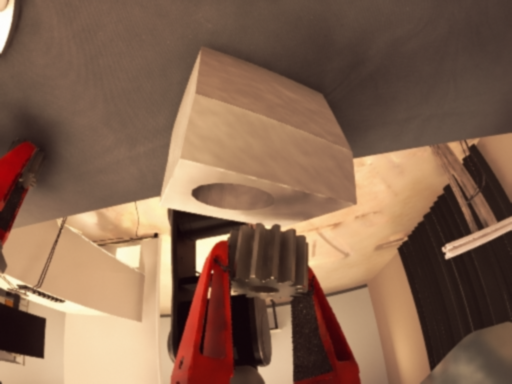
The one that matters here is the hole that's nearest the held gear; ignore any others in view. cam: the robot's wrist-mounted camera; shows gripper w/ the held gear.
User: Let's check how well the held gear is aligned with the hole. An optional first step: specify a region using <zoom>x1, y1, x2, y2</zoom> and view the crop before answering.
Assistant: <zoom>160, 90, 390, 320</zoom>
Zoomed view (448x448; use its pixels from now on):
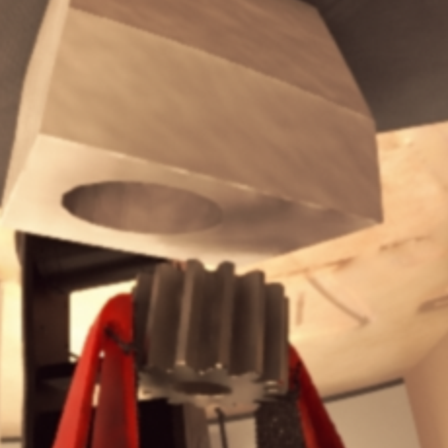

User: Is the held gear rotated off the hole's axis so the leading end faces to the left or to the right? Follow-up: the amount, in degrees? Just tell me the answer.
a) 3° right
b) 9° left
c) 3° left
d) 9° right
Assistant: a

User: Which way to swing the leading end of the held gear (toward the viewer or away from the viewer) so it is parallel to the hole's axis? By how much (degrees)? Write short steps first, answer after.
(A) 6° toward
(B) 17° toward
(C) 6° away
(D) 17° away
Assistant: If it were straight, the held gear would be seen about 82° from end-on
It's seen about 65° from end-on
Its back end leans 82 - 65 = 17° toward the viewer, so its leading end points away from the viewer
=> B

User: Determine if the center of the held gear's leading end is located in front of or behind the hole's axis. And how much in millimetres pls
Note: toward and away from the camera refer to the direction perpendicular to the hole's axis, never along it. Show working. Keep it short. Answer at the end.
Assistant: Leading end at [210, 297], hole at [142, 212]
Gap along the axis ≈ 19.9 mm
Pushed straight in, it lands at [213, 226]
Its miss has a component of 8.9 px away from the viewer
Scale that way ≈ 1.11 px/mm
Offset = 8.9 / 1.11 = 8.0 mm
=> behind, 8.0 mm

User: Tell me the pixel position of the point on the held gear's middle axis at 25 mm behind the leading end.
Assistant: [201, 387]

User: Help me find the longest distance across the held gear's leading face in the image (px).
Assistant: 158 px

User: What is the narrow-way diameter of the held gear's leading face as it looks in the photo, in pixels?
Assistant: 67 px

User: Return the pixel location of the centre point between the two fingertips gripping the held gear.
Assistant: [196, 342]

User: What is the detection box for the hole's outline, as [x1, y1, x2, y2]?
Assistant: [61, 181, 223, 234]

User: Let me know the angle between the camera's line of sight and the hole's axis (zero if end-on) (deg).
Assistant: 72°

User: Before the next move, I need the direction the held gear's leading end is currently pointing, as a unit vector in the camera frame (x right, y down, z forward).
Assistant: [0.10, -0.80, 0.59]

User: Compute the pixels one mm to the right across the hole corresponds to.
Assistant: 3.8
